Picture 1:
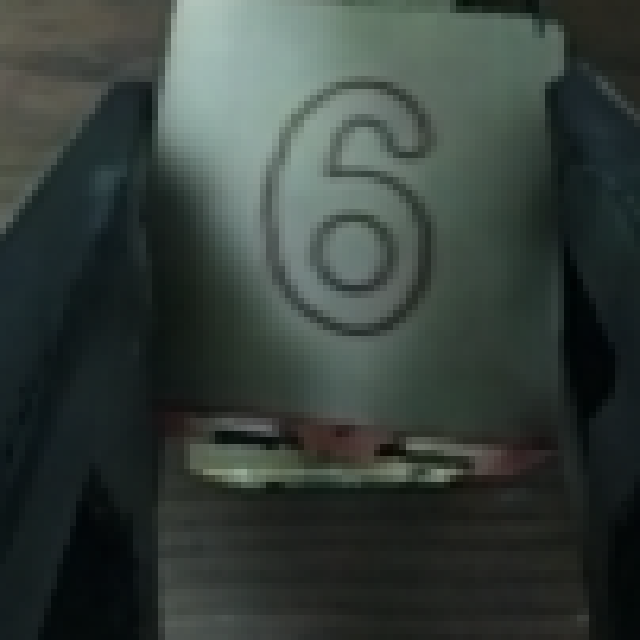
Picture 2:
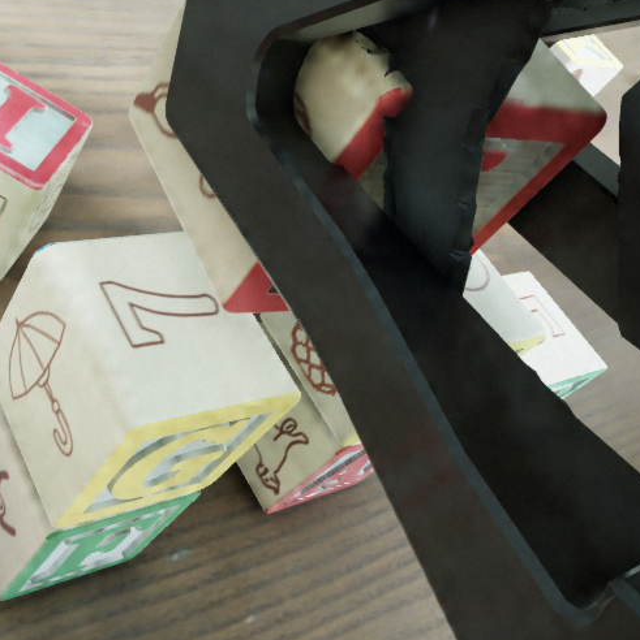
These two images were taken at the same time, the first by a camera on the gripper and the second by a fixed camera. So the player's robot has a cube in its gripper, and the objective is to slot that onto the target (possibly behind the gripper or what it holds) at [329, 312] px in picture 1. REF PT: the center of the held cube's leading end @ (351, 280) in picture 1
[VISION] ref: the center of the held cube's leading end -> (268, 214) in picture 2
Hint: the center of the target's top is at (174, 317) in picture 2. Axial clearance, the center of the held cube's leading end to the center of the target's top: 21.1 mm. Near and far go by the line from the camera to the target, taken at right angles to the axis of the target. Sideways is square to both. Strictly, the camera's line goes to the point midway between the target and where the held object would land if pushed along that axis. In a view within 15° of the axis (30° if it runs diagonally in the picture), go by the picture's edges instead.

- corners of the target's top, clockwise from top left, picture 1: (198, 172), (457, 168), (476, 467), (189, 469)
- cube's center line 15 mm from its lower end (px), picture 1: (351, 243)
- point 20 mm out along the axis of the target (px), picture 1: (326, 279)
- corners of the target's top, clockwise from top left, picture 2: (40, 241), (206, 226), (307, 394), (134, 432)
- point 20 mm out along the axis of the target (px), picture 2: (247, 219)
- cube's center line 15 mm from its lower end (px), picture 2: (339, 117)
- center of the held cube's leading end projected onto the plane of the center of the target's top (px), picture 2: (188, 317)
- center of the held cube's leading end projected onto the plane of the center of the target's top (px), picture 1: (351, 314)
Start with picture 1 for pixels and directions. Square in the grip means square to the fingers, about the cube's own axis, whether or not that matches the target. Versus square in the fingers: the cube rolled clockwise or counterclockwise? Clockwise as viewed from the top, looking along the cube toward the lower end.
clockwise
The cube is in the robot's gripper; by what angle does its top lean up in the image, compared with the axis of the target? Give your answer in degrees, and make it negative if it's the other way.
+1
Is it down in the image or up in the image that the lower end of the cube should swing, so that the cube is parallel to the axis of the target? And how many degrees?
1° up
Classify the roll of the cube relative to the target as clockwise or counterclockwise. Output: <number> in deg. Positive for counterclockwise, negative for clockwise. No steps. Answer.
-6
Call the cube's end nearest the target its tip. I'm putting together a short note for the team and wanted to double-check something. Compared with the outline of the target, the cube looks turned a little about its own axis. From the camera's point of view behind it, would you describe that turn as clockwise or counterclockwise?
Clockwise
